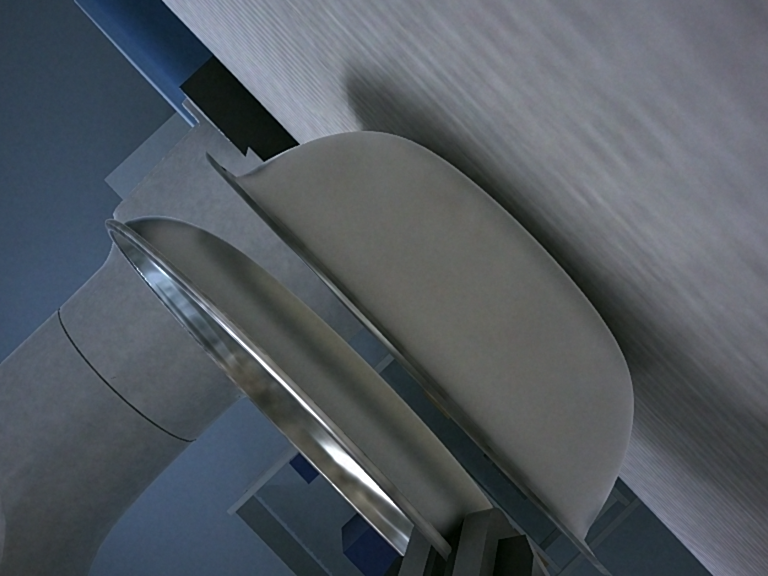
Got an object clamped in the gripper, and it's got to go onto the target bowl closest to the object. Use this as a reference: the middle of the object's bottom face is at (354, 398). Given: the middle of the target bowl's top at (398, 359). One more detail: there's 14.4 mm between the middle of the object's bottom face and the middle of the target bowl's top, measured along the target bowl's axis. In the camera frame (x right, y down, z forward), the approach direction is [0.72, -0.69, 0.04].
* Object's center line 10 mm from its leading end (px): (325, 427)
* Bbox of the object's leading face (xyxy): [195, 223, 532, 569]
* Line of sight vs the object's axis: 83°
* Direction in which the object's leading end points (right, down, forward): [0.70, -0.67, 0.24]
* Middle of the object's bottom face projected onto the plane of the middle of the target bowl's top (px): (396, 358)
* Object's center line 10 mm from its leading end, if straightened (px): (325, 427)
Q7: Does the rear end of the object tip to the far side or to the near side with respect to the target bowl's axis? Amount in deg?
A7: 11° to the near side
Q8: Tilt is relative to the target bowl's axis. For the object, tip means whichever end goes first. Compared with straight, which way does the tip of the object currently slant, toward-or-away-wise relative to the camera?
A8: Away from the camera
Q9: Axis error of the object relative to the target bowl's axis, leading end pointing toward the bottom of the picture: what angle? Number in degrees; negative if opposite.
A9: -1
